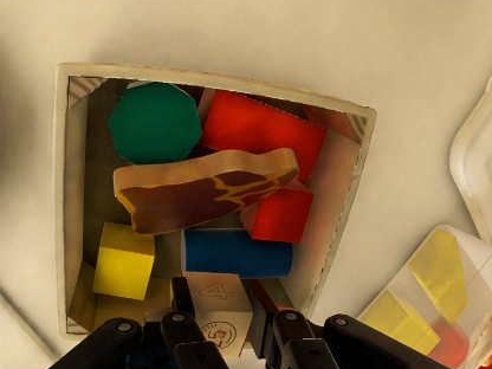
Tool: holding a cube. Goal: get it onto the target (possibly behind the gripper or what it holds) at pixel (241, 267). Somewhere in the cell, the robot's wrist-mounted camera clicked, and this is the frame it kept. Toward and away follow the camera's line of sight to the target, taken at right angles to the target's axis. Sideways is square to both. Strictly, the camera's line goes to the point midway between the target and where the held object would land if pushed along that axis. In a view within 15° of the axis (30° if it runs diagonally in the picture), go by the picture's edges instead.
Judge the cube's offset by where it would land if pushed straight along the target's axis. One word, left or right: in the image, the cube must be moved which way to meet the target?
right
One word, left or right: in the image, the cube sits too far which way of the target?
left
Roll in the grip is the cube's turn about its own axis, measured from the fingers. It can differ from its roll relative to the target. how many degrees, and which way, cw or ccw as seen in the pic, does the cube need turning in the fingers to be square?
5° ccw
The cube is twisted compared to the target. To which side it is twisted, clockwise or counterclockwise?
Clockwise
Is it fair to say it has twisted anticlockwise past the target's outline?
No
